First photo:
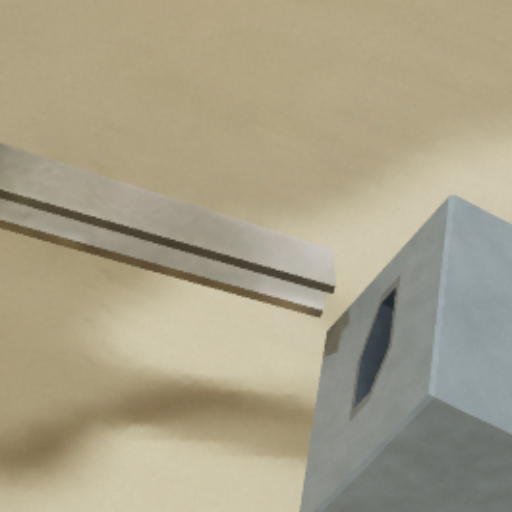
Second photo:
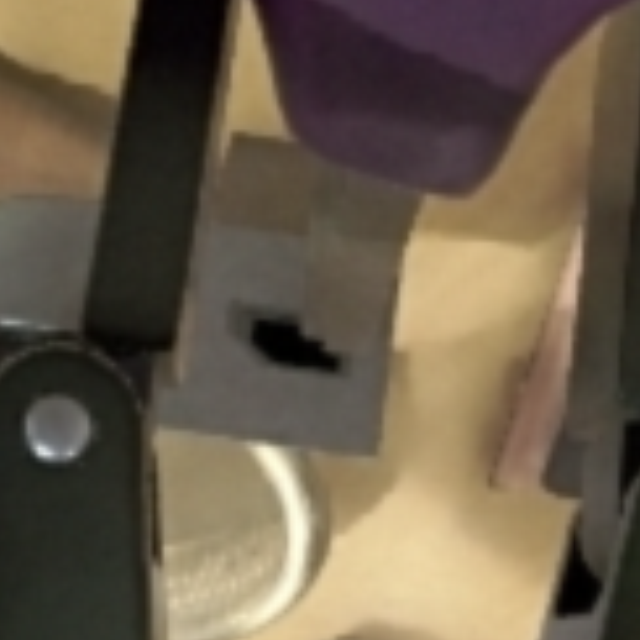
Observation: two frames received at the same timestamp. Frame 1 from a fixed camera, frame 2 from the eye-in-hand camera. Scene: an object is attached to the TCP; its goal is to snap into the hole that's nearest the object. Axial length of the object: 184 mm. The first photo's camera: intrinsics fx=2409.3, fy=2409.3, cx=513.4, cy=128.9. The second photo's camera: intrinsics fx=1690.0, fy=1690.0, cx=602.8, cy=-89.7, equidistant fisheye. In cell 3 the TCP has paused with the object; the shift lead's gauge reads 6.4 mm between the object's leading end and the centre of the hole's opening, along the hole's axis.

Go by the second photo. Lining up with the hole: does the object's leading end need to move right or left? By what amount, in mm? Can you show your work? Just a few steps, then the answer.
Leading end at (336, 343), hole at (288, 339)
Gap along the axis ≈ 6.4 mm
Pushed straight in, it lands at (337, 345)
Its miss has a component of 48.7 px right
Scale that way ≈ 7.27 px/mm
Offset = 48.7 / 7.27 = 6.7 mm
=> 6.7 mm left

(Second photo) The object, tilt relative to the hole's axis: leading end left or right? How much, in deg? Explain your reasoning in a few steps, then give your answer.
Leading end at (336, 343)
50 mm back along its center line: (359, 201)
If it were straight, that would be at (325, 321)
The difference has a component of 30.6 px right
At about 9.47 px/mm, that's 30.6 / 9.47 = 3.2 mm
Its tail end leans asin(3.2 / 50) = 4° that way, so its leading end points left
=> 4 deg left

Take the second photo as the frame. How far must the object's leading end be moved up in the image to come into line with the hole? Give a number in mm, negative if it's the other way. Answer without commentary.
+0.5

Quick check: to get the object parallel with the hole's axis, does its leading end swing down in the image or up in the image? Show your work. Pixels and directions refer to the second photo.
Leading end at (336, 343)
50 mm back along its center line: (359, 201)
If it were straight, that would be at (325, 321)
The difference has a component of 122.9 px up in the image
At about 9.4 px/mm, that's 122.9 / 9.4 = 13.1 mm
Its tail end leans asin(13.1 / 50) = 15° that way, so its leading end points down in the image
=> Up
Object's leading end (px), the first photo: (334, 285)
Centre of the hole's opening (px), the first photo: (375, 347)
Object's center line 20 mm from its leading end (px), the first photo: (174, 238)
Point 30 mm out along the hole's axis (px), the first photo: (153, 239)
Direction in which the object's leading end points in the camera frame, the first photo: [0.95, 0.29, 0.14]
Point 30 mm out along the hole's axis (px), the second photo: (276, 328)
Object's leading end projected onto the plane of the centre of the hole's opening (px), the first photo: (379, 308)

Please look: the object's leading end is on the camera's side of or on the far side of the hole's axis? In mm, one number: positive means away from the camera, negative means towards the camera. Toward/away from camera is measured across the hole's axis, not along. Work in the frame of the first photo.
+5.0

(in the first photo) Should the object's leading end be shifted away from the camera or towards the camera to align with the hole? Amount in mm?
5.0 mm towards
